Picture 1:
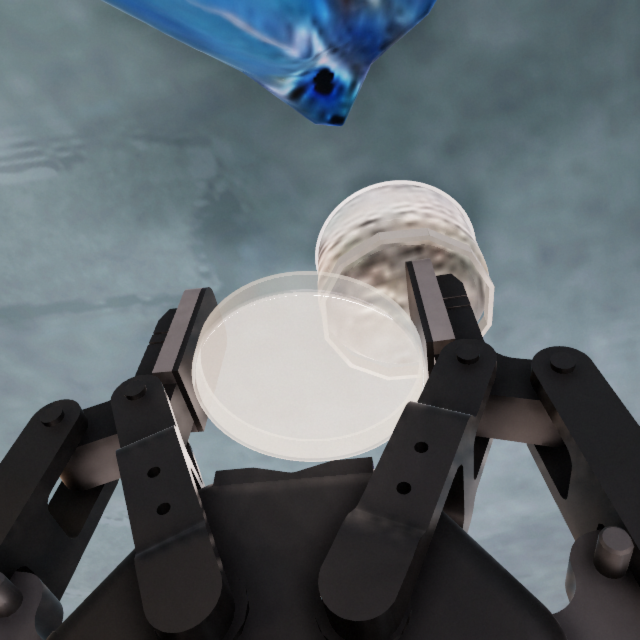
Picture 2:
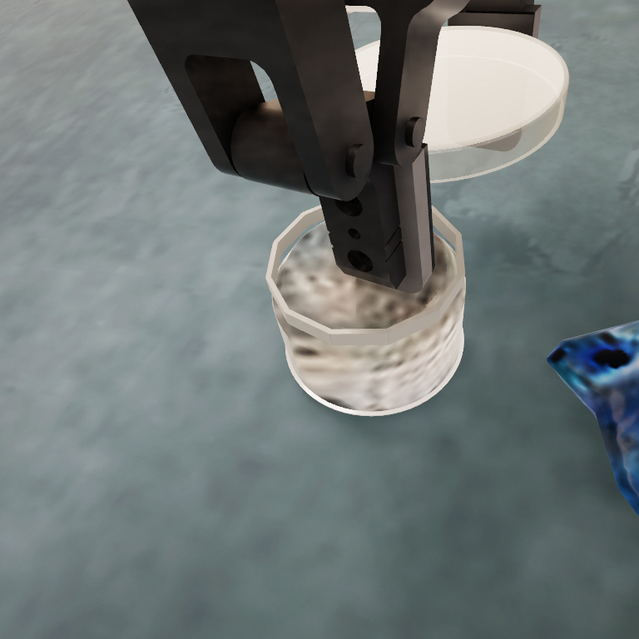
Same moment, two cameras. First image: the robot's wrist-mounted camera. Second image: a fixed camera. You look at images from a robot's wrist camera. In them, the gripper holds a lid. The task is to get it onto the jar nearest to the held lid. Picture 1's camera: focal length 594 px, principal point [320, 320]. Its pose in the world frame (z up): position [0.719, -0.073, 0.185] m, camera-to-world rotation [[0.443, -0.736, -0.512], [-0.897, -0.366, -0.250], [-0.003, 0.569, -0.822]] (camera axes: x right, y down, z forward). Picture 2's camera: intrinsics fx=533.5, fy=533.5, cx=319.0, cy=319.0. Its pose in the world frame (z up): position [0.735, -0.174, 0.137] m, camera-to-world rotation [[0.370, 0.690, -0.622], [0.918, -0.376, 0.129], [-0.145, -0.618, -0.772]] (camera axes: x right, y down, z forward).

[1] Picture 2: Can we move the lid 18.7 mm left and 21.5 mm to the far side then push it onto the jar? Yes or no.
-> No. That move goes the wrong way. Tilt the lid's rear end 2.3 degrees to the near side, pivoting on its leading end. Shift the lid 18.7 mm left and 21.5 mm to the near side. Then slide it straight on.
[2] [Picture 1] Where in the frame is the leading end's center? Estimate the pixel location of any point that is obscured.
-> [309, 366]
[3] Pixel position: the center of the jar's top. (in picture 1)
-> [407, 313]
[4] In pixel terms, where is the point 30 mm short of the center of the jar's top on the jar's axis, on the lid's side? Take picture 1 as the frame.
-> [420, 379]
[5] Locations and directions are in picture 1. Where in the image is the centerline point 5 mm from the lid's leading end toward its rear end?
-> [309, 379]
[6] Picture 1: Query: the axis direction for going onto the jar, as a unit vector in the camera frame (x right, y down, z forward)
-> [0.00, -0.57, 0.82]
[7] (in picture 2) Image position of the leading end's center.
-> [432, 110]
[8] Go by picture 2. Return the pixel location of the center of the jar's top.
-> [363, 256]
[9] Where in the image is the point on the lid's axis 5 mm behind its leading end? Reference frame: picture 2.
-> [432, 90]
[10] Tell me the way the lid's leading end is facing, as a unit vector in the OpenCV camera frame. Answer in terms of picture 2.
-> [0.17, 0.65, 0.74]
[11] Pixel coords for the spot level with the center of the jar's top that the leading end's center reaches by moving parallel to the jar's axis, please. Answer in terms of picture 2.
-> [430, 197]
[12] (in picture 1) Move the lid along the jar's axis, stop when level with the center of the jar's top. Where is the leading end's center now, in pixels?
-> [311, 309]
